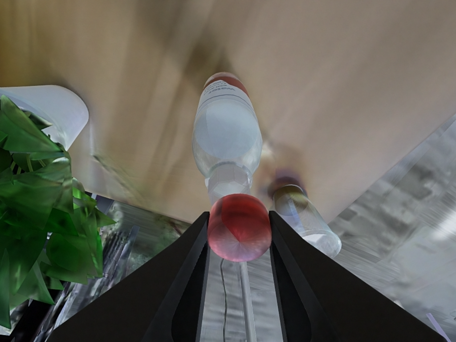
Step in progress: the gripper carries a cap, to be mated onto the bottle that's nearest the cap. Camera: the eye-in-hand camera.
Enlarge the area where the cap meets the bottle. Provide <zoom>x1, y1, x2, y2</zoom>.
<zoom>170, 150, 290, 270</zoom>
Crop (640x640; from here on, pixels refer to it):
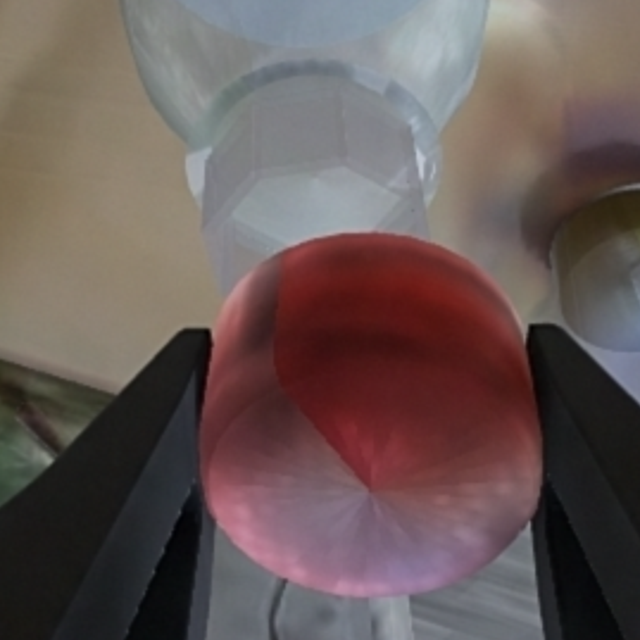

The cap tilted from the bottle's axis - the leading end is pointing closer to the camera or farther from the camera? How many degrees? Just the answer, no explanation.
5° farther

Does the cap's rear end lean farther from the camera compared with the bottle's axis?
no

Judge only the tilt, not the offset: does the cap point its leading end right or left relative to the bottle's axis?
right
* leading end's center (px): (368, 359)
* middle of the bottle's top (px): (317, 248)
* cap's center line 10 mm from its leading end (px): (370, 432)
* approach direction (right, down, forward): [-0.03, -0.58, 0.81]
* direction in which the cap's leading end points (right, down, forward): [0.03, -0.51, 0.86]
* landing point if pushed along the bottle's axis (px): (357, 248)
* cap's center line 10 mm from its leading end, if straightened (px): (376, 438)
